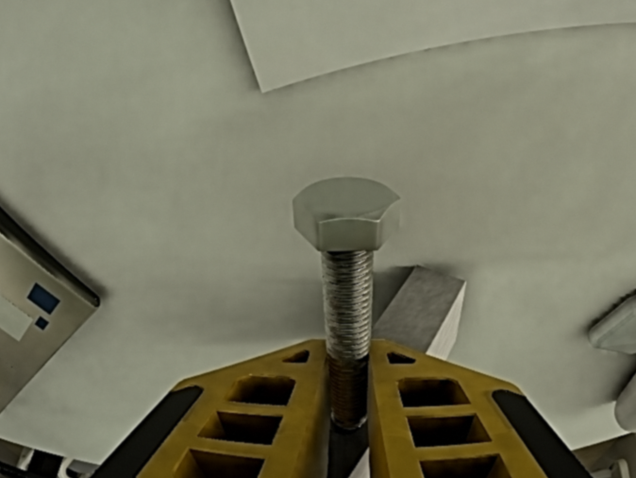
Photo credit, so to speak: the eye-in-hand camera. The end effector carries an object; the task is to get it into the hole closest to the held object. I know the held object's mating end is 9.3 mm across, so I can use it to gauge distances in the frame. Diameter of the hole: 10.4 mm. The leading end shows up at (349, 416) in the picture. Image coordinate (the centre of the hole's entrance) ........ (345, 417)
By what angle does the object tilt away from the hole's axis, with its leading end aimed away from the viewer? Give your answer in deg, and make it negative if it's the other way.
-7
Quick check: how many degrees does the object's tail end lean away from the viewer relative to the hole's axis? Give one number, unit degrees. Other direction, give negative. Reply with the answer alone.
7
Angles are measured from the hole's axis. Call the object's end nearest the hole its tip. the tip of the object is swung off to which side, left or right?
left
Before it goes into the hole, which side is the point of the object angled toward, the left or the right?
It's angled toward the left.
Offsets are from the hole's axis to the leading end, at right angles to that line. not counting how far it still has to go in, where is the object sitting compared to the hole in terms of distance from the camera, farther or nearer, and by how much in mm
nearer, 2.2 mm
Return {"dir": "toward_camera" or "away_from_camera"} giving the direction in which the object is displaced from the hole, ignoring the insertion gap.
{"dir": "toward_camera"}
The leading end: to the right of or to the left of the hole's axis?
right
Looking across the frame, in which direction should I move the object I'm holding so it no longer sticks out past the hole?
To the left.
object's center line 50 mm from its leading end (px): (347, 253)
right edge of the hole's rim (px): (364, 414)
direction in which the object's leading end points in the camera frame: [-0.01, 0.87, 0.50]
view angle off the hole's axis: 27°
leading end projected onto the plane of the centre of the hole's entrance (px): (350, 423)
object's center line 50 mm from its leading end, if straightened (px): (326, 278)
